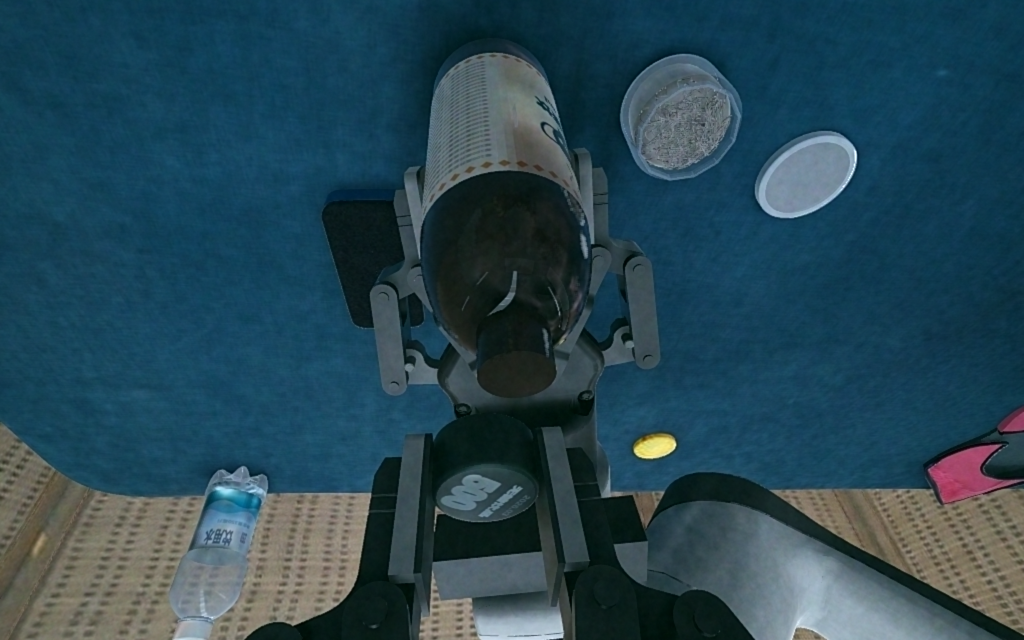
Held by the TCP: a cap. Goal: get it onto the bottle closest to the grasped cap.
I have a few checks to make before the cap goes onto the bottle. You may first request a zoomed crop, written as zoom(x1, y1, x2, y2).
zoom(360, 290, 610, 540)
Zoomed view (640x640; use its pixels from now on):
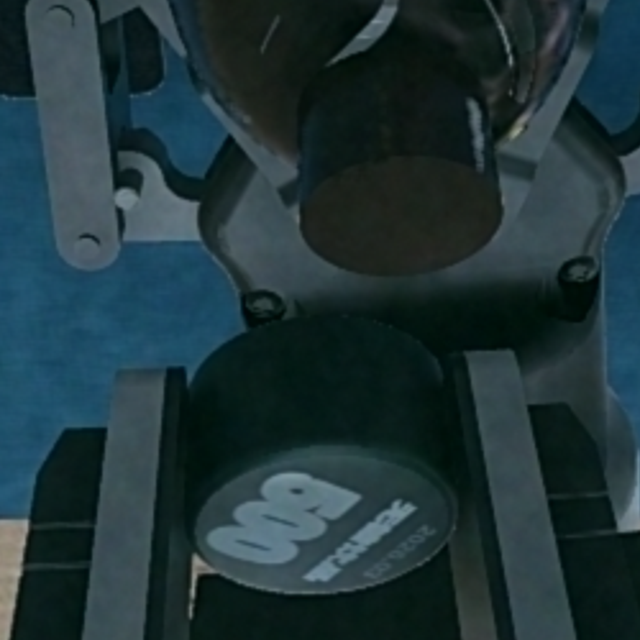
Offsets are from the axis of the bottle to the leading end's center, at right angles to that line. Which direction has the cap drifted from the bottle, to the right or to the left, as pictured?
It has drifted to the left.
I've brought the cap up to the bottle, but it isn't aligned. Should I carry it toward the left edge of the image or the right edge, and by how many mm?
The right edge, 11 mm
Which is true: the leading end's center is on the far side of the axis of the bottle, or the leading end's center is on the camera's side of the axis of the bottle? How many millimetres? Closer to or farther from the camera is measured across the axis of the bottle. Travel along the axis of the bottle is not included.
far side, 4 mm
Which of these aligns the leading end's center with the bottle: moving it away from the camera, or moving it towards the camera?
towards
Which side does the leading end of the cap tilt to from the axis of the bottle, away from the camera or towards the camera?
away
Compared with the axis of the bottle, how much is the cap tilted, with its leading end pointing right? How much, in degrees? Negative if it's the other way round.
-1
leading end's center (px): [316, 396]
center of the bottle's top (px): [401, 220]
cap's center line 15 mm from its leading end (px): [322, 521]
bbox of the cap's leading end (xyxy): [187, 314, 444, 469]
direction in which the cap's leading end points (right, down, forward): [-0.08, -0.64, 0.76]
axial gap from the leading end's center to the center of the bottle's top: 20 mm
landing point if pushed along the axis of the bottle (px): [312, 248]
